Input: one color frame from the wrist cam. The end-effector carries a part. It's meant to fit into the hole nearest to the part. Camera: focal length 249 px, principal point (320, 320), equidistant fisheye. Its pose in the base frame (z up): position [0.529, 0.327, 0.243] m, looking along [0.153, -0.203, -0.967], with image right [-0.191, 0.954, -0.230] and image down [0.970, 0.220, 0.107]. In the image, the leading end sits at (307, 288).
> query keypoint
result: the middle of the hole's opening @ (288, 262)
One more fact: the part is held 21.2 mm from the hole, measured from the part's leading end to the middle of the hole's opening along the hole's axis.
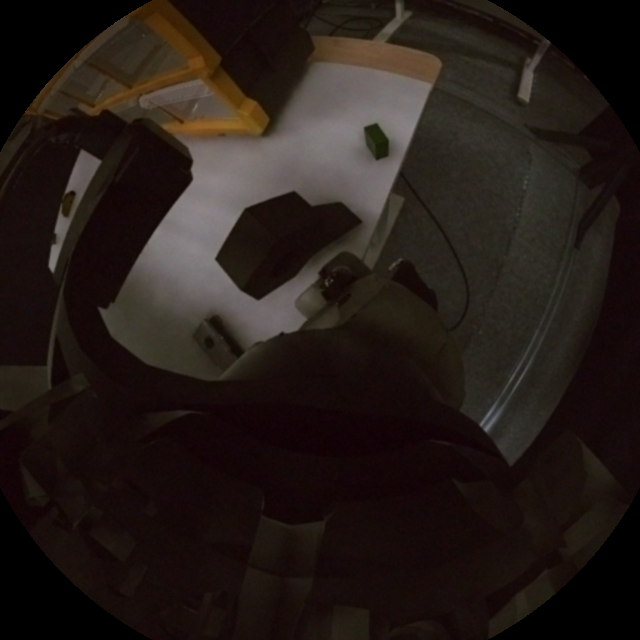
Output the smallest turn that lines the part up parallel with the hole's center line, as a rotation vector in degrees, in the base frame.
[10, -7, 2]
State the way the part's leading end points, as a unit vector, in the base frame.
[-0.59, -0.78, 0.22]
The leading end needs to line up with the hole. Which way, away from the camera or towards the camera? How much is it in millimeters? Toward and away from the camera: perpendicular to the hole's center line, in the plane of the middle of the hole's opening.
towards, 2.7 mm
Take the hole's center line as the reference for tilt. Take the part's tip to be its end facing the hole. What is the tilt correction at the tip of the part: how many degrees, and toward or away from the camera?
13° away from the camera
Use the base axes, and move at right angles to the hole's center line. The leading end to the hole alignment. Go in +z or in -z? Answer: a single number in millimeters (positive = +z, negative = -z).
2.2
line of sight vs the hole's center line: 71 degrees
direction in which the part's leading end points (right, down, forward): [-0.68, -0.72, -0.14]
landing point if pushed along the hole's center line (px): (286, 266)
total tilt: 13 degrees
